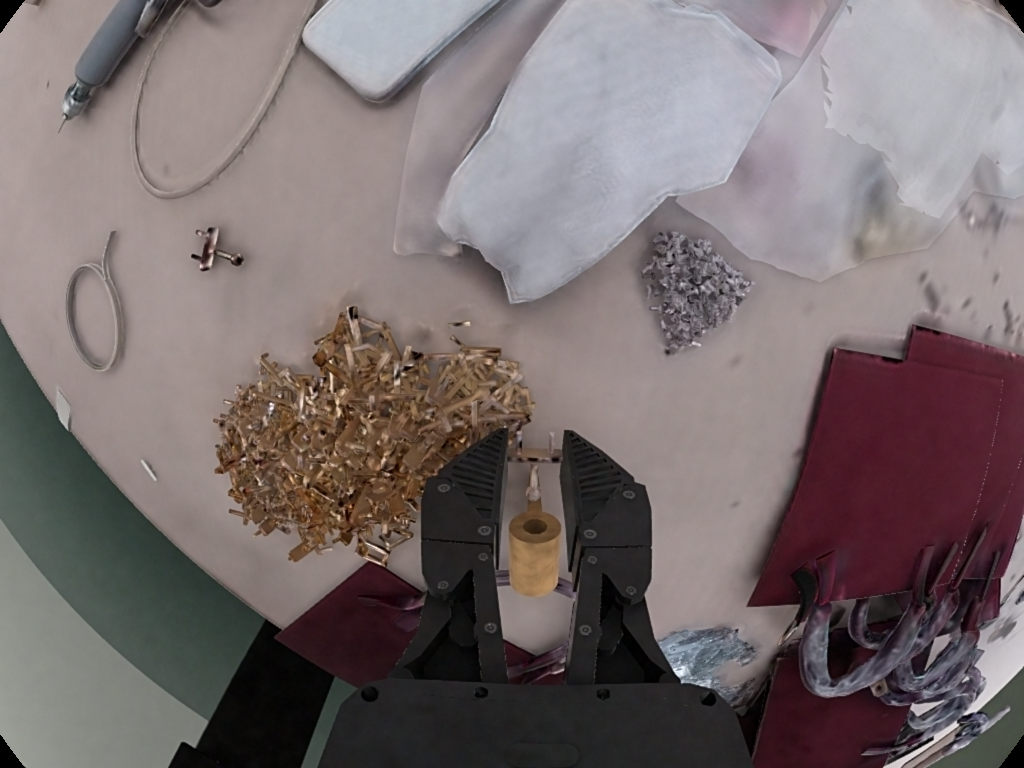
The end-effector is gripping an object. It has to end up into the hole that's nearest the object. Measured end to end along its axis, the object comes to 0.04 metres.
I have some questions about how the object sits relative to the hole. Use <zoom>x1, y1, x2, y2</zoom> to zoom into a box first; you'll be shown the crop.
<zoom>480, 450, 590, 560</zoom>
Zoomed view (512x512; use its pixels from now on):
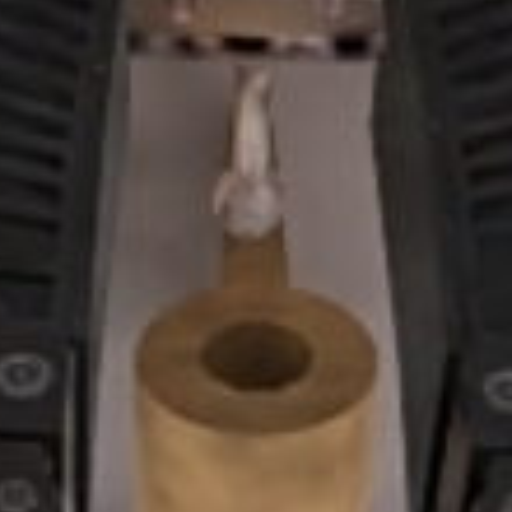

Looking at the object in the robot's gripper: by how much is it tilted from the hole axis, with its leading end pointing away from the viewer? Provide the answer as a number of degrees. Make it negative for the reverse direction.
5

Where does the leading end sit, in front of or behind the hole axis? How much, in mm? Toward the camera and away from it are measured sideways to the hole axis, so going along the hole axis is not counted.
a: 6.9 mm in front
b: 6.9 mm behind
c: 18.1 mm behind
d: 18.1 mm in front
c

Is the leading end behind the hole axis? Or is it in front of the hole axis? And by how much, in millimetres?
behind, 18.1 mm

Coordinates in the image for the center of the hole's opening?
[256, 356]

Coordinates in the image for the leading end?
[249, 227]

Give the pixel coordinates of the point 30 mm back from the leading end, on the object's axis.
[257, 2]

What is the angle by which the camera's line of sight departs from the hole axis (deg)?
51°

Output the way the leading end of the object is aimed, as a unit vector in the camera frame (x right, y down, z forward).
[0.00, 0.90, 0.43]

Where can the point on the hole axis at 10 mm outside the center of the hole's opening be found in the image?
[258, 279]

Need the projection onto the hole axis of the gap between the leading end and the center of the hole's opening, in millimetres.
3.5 mm

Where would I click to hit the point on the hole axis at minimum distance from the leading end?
[257, 330]

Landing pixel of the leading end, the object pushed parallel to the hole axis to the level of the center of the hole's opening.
[248, 252]
